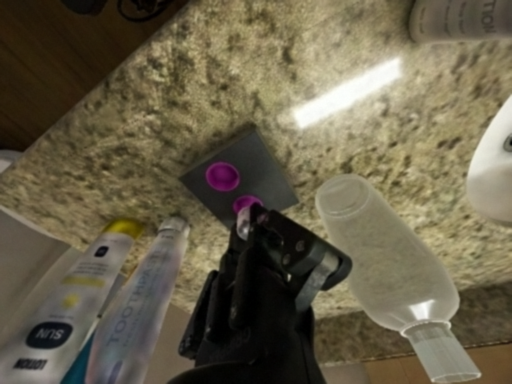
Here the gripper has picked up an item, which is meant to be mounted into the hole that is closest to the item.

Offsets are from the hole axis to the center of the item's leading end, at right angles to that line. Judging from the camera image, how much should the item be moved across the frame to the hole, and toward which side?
4.3 mm toward the left
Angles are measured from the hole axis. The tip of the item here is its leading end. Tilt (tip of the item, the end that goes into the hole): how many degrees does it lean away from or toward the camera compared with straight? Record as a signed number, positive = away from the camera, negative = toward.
5.4°
